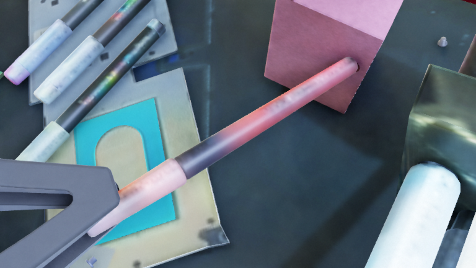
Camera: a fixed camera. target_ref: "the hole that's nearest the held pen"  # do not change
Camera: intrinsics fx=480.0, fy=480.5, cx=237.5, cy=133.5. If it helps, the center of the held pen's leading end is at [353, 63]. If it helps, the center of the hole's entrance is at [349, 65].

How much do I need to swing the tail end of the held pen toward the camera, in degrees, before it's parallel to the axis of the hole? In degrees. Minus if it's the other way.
-3
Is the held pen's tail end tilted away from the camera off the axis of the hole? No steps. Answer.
No
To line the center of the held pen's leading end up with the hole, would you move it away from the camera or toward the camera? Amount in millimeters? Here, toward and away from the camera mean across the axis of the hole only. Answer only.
5 mm away
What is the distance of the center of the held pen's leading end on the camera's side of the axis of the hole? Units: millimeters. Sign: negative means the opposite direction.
+5
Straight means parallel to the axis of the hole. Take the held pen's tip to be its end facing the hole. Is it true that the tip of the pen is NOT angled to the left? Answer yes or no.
yes
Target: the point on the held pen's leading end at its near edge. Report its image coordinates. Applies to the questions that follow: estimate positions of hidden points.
[355, 58]
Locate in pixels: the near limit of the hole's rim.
[352, 59]
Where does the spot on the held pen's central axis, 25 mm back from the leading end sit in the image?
[309, 90]
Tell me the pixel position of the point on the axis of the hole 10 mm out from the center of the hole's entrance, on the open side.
[341, 82]
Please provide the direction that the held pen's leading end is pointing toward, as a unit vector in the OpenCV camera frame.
[0.81, -0.50, 0.30]
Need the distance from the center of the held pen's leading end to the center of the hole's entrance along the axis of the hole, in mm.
2
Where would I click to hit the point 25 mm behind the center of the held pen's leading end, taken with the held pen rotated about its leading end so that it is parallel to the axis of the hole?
[330, 108]
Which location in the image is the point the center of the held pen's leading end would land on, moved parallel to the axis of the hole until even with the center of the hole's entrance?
[354, 60]
